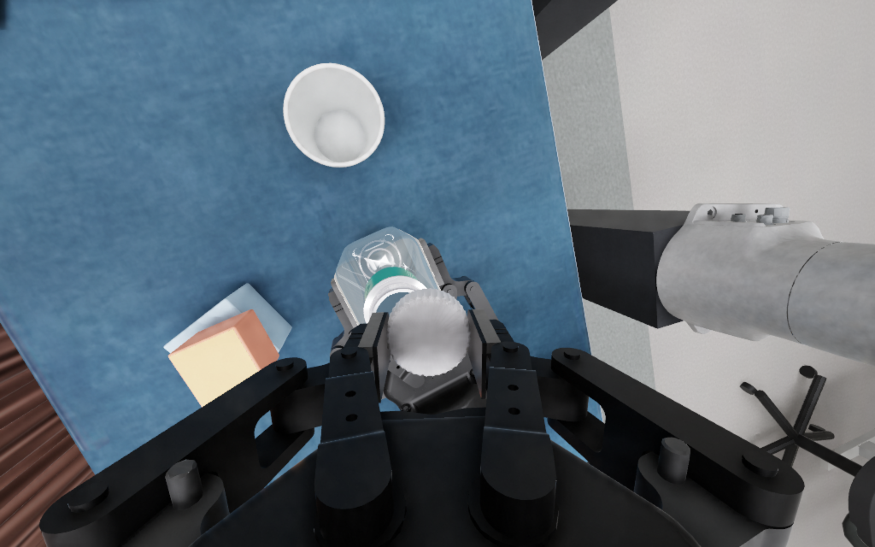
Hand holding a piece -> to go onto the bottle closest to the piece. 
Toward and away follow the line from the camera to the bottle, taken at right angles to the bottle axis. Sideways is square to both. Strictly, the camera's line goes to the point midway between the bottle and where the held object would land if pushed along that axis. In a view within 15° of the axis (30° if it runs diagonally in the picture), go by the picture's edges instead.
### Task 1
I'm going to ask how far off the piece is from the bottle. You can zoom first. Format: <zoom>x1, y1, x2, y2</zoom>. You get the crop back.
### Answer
<zoom>350, 230, 530, 410</zoom>
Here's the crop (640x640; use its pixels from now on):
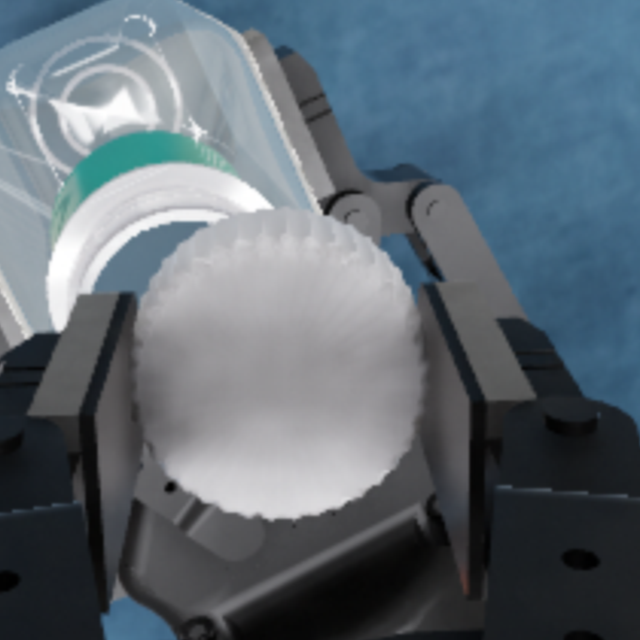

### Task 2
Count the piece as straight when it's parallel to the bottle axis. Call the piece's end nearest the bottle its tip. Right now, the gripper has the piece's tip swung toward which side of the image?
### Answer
Right

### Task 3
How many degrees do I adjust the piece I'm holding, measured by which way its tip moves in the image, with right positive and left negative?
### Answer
-10°
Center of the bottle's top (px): (186, 315)
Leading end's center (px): (278, 342)
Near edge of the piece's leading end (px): (217, 216)
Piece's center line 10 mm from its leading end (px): (278, 371)
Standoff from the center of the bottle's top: 14.6 mm
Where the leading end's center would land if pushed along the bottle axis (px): (257, 308)
